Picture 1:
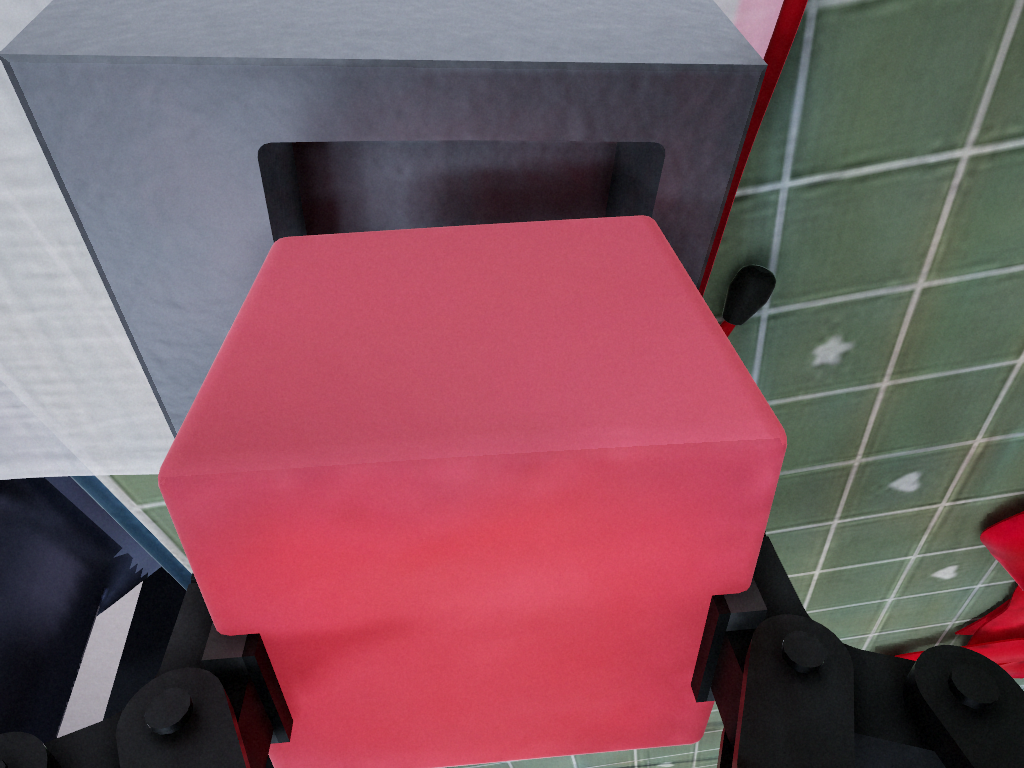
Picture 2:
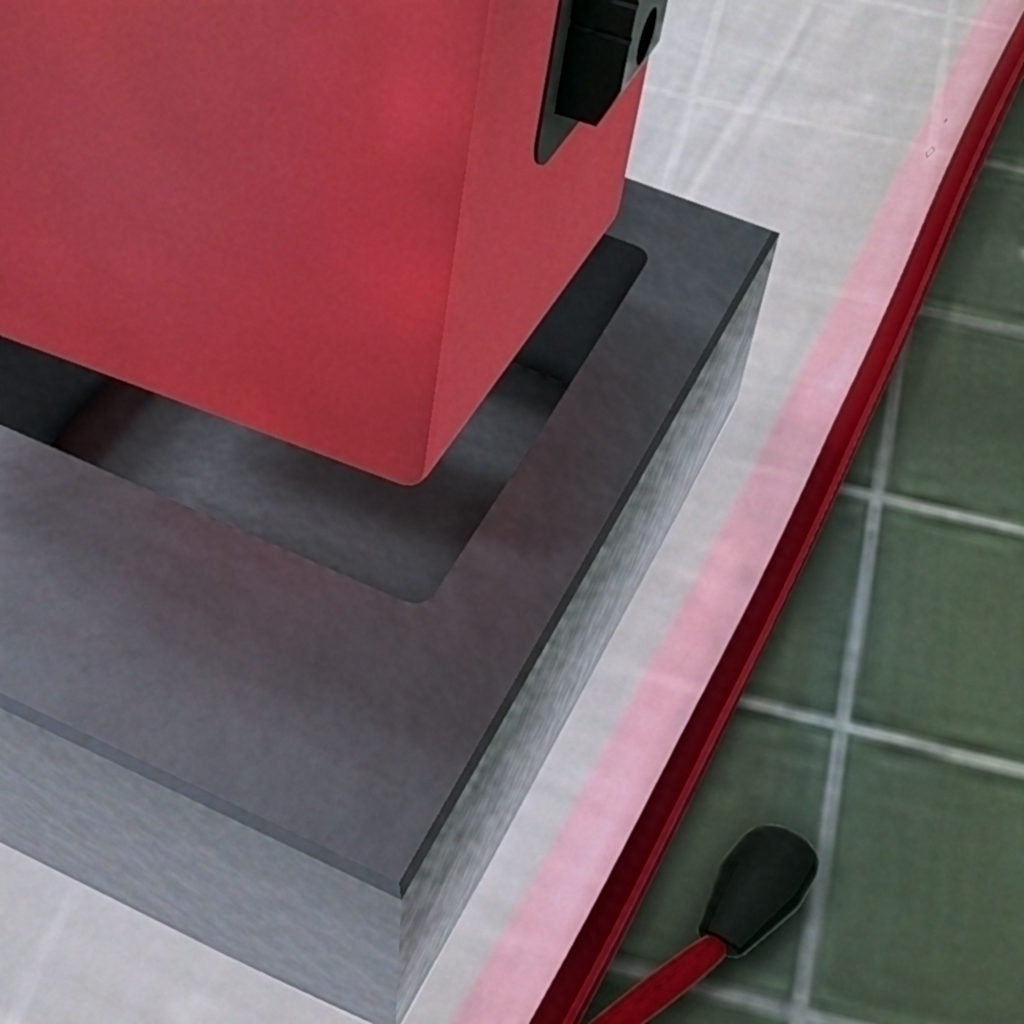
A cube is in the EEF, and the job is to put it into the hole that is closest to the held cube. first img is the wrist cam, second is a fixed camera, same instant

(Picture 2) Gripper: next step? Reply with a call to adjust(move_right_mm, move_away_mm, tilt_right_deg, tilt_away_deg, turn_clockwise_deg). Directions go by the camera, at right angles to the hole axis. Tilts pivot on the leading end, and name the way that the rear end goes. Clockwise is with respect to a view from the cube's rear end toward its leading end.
adjust(2.9, 6.1, -5, -9, 3)

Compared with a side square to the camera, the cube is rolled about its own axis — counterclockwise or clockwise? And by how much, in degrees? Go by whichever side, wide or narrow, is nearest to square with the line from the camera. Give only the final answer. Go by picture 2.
clockwise, 25.8°
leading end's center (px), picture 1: (471, 373)
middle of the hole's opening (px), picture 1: (464, 299)
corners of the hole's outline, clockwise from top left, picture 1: (247, 139), (669, 140), (609, 406), (312, 417)
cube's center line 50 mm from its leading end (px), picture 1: (484, 554)
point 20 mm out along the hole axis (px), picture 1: (469, 361)
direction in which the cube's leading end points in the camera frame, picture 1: [-0.09, -0.59, 0.80]
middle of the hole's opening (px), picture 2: (305, 315)
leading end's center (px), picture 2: (282, 259)
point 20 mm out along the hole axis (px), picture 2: (302, 210)
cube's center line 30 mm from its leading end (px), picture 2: (293, 54)
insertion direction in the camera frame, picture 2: [-0.07, 0.62, 0.78]
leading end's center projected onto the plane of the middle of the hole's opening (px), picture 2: (286, 346)
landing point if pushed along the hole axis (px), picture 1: (467, 321)
